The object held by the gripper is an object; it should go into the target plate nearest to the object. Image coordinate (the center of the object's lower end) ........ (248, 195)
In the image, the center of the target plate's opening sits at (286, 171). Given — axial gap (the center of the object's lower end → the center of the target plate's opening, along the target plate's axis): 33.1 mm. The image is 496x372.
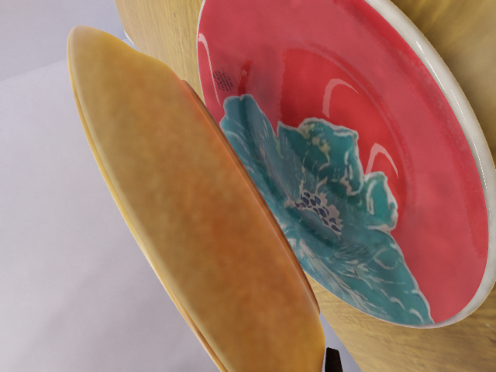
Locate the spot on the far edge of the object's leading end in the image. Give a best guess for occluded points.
(243, 198)
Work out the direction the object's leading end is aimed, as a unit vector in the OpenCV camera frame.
[0.86, -0.50, 0.08]
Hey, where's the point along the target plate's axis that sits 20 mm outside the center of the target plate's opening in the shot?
(261, 187)
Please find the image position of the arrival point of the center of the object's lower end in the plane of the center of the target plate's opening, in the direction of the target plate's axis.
(293, 168)
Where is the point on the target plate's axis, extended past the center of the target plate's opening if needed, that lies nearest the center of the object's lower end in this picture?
(243, 197)
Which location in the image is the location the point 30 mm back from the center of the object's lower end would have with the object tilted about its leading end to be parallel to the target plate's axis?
(201, 224)
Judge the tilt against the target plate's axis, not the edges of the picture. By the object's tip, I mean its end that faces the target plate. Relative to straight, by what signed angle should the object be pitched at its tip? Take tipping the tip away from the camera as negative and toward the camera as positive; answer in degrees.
-13°
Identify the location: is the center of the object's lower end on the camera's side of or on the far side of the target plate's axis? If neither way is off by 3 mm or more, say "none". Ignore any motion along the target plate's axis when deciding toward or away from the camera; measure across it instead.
Camera's side
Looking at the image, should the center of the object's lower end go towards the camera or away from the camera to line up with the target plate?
Away
